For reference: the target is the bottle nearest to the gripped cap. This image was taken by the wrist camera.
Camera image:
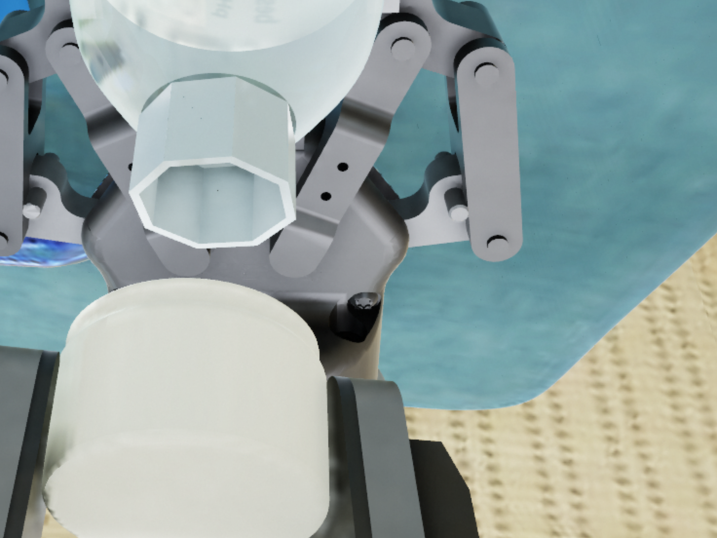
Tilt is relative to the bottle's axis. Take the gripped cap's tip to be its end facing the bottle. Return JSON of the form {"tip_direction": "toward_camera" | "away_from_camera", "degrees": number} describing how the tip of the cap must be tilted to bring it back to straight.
{"tip_direction": "toward_camera", "degrees": 8}
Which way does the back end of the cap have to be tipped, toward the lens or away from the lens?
Away from the lens
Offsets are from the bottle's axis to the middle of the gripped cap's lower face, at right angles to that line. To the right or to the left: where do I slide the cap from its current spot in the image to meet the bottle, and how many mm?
To the right, 2 mm
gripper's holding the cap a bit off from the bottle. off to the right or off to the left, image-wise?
to the left
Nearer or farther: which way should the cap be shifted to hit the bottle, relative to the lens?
Farther
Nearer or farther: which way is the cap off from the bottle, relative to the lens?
Nearer
